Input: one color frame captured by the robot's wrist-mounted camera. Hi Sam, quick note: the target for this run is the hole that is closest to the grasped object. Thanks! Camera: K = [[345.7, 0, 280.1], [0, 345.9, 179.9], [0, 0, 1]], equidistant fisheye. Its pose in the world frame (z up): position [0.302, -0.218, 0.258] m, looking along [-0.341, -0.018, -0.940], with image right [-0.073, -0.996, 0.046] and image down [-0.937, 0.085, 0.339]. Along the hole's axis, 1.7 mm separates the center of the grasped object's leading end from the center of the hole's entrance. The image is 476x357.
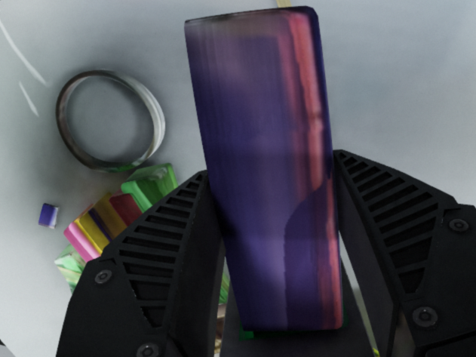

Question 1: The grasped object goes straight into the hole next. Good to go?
Not yet. Swing the grasped object's rear end 6 degrees further from the camera, pivoting on its leading end. Turn it 6 degrees anticlockwise, as seen from its rear end. Move the grasped object 2 mm further from the camera. Then guide it straight in.
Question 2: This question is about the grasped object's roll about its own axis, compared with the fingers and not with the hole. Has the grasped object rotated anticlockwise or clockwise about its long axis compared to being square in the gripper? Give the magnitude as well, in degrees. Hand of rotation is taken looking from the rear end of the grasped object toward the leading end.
clockwise, 6 degrees
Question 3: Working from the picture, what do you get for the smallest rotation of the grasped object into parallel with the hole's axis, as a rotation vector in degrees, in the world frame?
[0, 6, 1]
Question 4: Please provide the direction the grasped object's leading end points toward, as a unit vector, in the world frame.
[-0.99, -0.04, -0.11]
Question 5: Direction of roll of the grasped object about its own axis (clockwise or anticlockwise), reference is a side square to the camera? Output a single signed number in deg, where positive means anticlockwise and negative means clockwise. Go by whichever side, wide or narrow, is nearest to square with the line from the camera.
-7
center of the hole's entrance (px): [292, 316]
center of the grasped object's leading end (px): [293, 316]
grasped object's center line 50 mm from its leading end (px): [281, 224]
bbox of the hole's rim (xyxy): [244, 295, 344, 338]
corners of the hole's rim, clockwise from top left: [246, 307], [336, 295], [344, 325], [244, 338]
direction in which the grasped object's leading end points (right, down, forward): [0.11, 0.89, 0.44]
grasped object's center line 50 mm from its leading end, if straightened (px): [278, 217]
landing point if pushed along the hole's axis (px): [294, 319]
